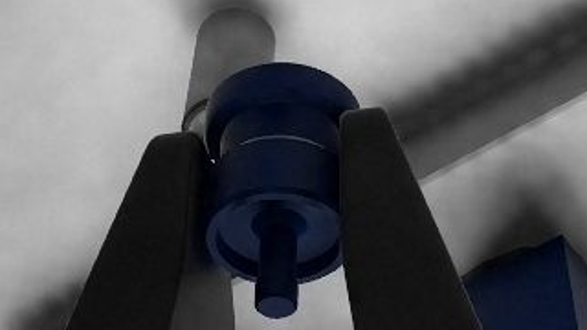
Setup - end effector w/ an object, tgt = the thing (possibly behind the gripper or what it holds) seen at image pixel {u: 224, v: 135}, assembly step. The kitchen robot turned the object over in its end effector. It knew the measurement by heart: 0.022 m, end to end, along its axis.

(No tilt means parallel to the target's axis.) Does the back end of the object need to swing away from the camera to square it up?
No

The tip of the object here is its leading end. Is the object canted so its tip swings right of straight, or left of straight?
Left

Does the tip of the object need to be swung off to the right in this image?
Yes.

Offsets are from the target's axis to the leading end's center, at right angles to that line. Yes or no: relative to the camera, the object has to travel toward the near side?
No

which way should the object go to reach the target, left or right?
left
